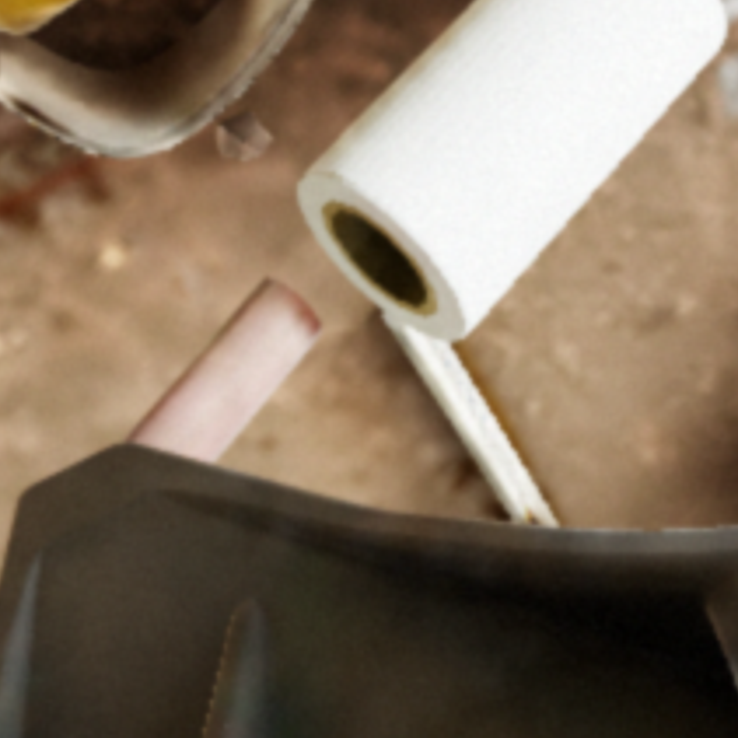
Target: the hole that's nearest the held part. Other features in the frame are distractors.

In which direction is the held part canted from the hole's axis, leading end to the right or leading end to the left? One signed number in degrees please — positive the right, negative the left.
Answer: -3.0

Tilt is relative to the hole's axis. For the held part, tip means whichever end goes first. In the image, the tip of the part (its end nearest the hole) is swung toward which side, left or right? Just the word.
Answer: left

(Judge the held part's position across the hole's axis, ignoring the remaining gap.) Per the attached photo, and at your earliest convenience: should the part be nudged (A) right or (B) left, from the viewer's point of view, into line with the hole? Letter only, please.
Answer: A
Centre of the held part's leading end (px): (291, 305)
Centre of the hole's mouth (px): (378, 258)
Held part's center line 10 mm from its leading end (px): (228, 380)
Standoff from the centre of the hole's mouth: 1.01 cm
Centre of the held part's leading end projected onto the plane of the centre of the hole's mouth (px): (357, 236)
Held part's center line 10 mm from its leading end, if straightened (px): (223, 377)
